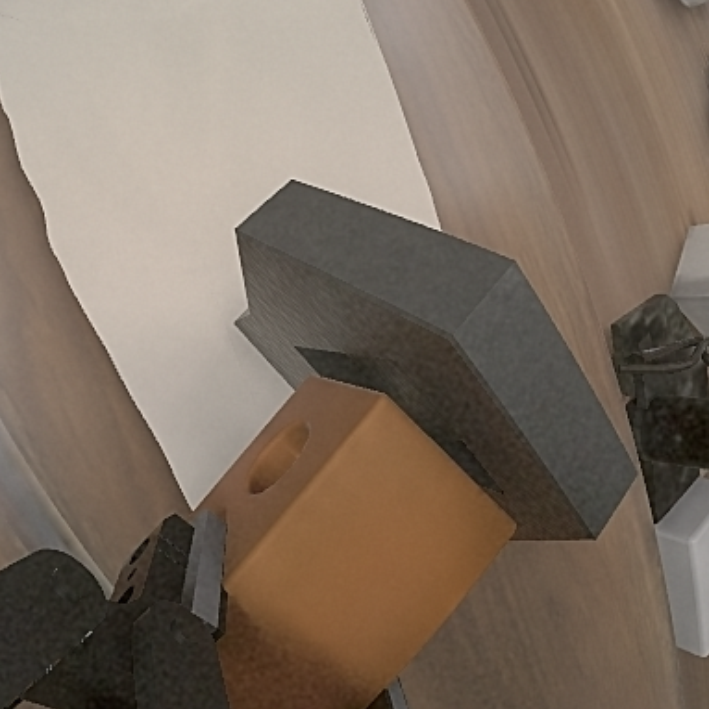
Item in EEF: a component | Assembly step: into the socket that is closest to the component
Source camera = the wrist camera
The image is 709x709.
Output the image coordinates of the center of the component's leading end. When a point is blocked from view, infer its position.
(404, 441)
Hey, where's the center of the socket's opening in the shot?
(389, 414)
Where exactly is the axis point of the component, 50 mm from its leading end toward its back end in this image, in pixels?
(258, 605)
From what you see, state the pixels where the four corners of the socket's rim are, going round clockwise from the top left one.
(293, 345), (398, 360), (505, 494), (384, 448)
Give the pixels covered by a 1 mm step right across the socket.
4.0
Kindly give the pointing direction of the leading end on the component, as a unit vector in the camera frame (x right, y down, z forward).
[0.65, -0.73, 0.20]
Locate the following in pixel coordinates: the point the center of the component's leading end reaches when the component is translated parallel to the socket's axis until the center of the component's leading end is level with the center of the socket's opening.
(419, 423)
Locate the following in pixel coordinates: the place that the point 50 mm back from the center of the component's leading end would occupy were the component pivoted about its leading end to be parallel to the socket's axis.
(256, 607)
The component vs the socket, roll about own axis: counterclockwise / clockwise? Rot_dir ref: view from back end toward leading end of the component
Counterclockwise
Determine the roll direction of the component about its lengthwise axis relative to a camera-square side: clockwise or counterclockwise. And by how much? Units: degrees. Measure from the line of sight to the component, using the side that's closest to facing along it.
Clockwise, 25°
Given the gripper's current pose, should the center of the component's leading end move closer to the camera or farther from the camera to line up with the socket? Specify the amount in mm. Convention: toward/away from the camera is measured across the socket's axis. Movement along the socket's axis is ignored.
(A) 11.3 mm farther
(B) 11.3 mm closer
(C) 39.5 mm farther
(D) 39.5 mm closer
A
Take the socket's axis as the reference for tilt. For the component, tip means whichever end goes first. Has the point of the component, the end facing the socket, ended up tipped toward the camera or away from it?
Toward the camera
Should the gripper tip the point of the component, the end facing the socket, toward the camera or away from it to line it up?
Away from it
